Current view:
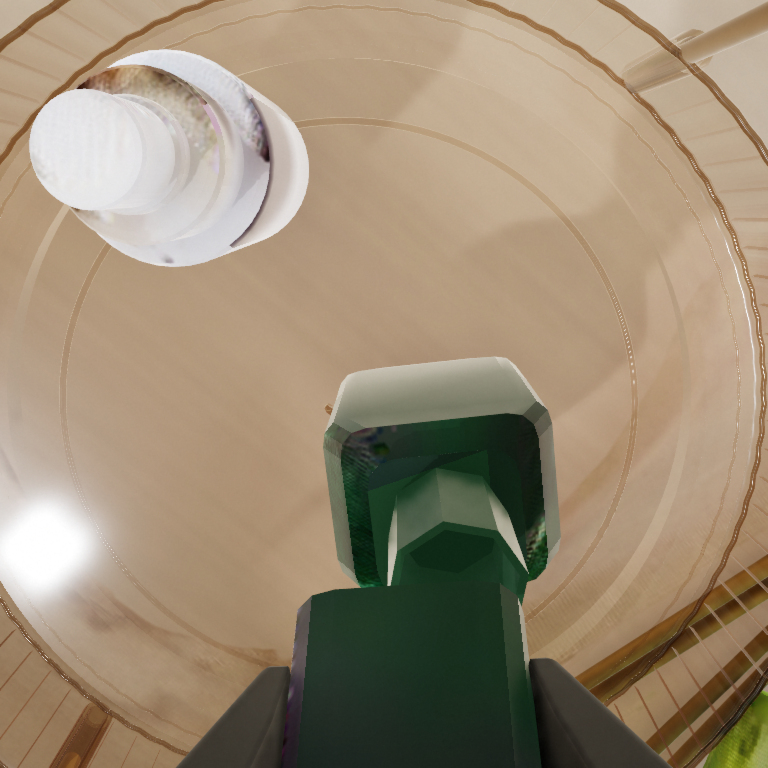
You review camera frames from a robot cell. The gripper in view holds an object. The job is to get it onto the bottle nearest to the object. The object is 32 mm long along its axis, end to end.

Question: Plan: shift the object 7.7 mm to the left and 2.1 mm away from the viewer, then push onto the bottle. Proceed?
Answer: Not yet. That move goes the wrong way. Swing the object's rear end 2° to the right and 14° toward the viewer, pivoting on its leading end. Move the object 7.7 mm to the right and 2.1 mm away from the viewer. Then slide it straight on.

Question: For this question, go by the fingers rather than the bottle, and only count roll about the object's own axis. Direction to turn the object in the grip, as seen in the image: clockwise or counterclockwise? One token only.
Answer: clockwise

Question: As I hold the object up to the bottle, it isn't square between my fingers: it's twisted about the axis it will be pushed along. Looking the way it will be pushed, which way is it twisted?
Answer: Counterclockwise

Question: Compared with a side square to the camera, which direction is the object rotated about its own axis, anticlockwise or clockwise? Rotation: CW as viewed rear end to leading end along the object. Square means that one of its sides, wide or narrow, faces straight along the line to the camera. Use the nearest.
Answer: anticlockwise
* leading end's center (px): [414, 669]
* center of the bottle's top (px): [457, 588]
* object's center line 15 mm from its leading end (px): [414, 759]
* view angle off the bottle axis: 25°
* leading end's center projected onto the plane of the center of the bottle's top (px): [410, 580]
